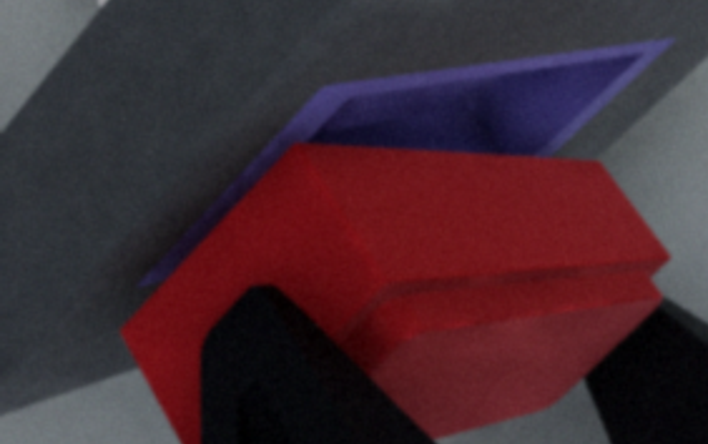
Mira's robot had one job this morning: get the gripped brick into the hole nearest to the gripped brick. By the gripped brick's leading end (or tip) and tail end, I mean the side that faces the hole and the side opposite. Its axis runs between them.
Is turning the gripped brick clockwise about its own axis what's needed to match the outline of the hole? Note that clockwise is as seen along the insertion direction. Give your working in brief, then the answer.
Across its leading end, its midline runs from (321, 309) to (474, 152)
Matched to the hole, that would run from (334, 307) to (462, 152)
So it's rolled about 8° clockwise
Answer: No

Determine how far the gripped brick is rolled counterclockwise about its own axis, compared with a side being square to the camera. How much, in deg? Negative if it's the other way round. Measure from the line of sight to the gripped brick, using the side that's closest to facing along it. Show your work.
Across its leading end, its midline runs from (321, 309) to (474, 152)
Square to the camera, that would run from (285, 302) to (500, 166)
So it's rolled about 32° counterclockwise
Answer: 32

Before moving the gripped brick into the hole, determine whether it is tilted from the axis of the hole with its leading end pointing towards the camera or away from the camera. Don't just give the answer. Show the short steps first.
Leading end at (396, 232)
20 mm back along its center line: (476, 353)
If it were straight, that would be at (479, 357)
The difference has a component of 3.5 px towards the camera
At about 1.18 px/mm, that's 3.5 / 1.18 = 3.0 mm
Its tail end leans asin(3.0 / 20) = 9° that way, so its leading end points away from the camera
Answer: Away
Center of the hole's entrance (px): (449, 142)
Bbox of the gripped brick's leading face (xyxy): [116, 141, 600, 331]
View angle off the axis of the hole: 73°
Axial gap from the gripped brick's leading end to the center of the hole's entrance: 7.9 mm
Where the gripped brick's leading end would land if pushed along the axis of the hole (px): (365, 184)
